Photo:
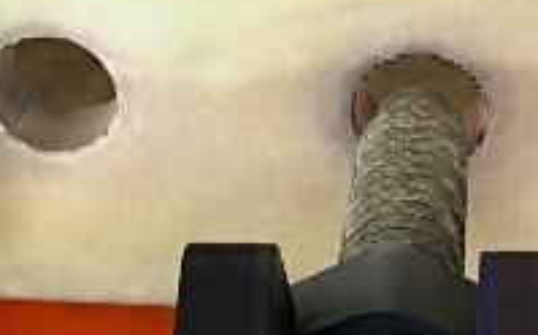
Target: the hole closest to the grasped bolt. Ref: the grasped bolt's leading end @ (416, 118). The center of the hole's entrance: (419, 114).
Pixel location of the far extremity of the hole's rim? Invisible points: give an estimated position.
(412, 171)
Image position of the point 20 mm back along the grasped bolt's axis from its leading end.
(407, 212)
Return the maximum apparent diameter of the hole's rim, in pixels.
132
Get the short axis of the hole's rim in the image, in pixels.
115
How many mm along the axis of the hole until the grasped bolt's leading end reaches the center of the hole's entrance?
1.8 mm
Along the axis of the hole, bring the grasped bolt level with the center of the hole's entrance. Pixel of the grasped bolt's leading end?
(417, 110)
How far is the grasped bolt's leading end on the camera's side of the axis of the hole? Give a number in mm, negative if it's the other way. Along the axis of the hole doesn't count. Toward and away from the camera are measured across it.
0.4
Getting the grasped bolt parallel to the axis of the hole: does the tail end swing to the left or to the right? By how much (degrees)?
1 degree left
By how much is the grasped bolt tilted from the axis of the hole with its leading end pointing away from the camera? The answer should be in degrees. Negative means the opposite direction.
2
